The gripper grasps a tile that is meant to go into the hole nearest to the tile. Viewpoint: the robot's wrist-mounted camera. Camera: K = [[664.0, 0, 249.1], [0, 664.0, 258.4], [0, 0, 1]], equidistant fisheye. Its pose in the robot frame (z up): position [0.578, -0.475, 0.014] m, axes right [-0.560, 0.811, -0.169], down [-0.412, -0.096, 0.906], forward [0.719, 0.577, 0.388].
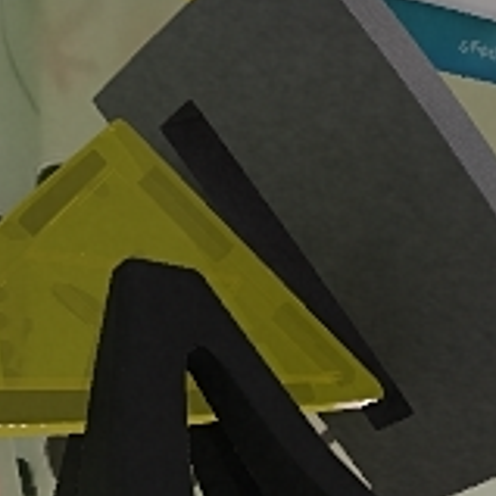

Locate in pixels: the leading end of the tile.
[252, 268]

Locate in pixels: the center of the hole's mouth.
[287, 270]

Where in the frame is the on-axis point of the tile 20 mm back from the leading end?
[216, 338]

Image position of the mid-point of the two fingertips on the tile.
[152, 279]

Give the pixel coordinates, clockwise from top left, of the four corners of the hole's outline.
[158, 127], [190, 98], [415, 413], [376, 431]

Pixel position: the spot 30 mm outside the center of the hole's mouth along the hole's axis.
[220, 331]

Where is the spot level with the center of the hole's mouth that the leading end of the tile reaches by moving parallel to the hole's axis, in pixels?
[270, 253]

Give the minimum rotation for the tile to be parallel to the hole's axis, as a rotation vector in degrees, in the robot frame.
[11, -7, 9]

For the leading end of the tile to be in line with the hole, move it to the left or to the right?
right

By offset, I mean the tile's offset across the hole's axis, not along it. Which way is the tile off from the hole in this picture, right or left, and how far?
Left, 3.5 mm

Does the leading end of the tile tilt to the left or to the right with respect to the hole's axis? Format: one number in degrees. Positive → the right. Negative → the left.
-5.9

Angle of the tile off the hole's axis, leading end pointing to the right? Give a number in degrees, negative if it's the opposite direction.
-5.9

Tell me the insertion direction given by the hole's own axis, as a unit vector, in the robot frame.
[0.53, 0.85, 0.00]

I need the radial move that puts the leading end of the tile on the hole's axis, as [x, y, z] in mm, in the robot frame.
[-3.4, 2.1, 2.3]

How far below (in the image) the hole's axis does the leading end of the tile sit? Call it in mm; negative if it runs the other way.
-3.0

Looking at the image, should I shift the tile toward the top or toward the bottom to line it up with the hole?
Shift it toward the bottom of the image.

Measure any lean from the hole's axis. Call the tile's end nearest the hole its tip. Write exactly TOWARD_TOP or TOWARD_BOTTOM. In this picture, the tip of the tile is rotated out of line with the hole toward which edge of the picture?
TOWARD_TOP

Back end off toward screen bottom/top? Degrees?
Toward screen bottom, 14.8°
